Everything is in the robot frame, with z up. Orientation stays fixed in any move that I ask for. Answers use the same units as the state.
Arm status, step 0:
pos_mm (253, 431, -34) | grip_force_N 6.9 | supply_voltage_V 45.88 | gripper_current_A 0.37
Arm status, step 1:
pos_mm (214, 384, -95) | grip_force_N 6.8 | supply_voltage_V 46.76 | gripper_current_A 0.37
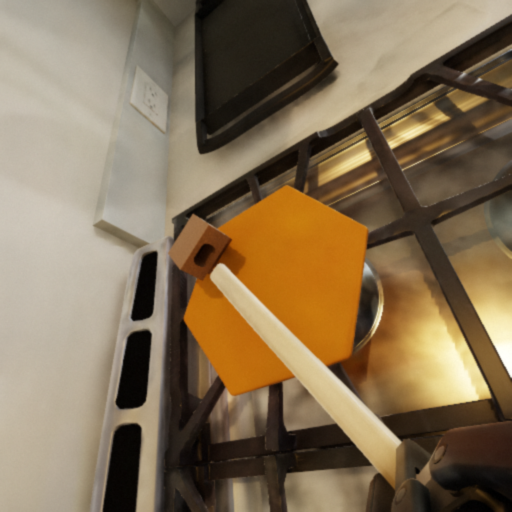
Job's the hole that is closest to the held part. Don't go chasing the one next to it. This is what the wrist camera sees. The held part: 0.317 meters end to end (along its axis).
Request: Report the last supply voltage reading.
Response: 46.76 V

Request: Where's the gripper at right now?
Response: (214, 384, -95)

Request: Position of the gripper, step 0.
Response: (253, 431, -34)
